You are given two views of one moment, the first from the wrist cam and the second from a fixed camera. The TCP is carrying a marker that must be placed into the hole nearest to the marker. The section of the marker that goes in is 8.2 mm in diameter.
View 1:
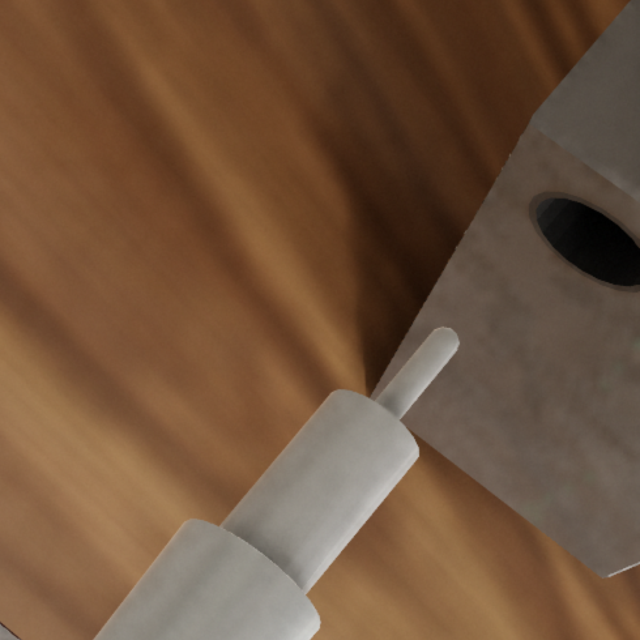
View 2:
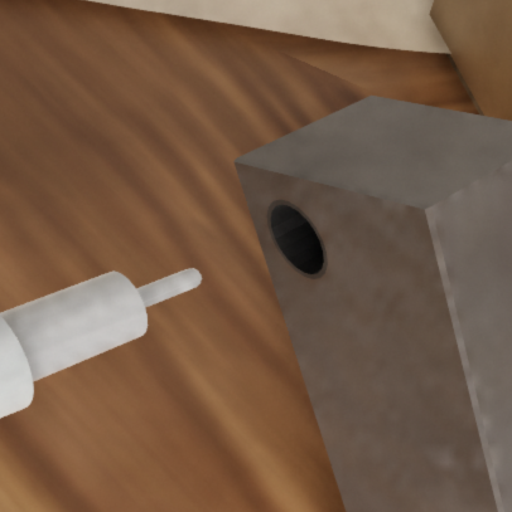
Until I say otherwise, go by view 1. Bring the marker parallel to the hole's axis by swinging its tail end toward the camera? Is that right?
no
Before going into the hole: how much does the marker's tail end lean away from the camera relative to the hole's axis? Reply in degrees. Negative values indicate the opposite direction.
-7
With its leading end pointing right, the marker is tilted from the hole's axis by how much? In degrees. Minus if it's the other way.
-1
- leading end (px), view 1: (452, 331)
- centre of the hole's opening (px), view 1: (590, 242)
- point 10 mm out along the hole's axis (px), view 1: (507, 340)
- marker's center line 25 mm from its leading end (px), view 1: (253, 572)
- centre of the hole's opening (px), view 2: (296, 239)
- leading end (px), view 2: (199, 274)
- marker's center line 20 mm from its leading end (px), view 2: (44, 336)
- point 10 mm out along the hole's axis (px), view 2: (232, 274)
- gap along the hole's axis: 12.2 mm
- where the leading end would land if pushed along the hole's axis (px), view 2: (278, 233)
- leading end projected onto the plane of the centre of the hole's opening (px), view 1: (552, 213)
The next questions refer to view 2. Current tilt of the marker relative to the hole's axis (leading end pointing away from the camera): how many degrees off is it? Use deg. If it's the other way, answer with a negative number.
+4
